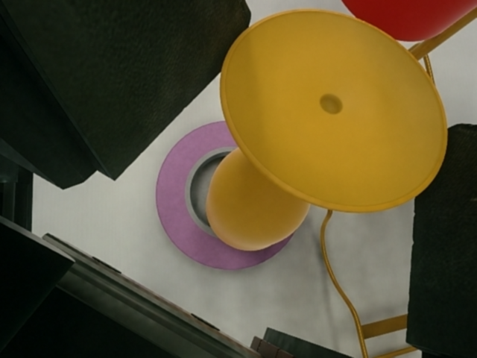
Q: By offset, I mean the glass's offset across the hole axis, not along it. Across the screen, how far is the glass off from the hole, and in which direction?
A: 16 mm to the right

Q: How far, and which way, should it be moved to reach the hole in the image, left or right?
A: 16 mm left

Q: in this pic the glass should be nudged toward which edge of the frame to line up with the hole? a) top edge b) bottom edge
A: a

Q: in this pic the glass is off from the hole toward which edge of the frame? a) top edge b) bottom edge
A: b

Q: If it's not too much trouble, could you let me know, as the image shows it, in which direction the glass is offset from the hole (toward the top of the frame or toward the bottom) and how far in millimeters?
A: Toward the bottom of the frame, 14 mm

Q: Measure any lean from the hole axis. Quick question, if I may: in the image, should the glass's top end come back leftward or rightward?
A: It should come back 2.2° leftward.

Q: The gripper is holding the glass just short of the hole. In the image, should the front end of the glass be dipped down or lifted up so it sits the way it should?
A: up

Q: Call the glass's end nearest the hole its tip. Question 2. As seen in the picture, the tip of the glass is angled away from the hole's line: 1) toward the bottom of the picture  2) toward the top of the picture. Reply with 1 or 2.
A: 1
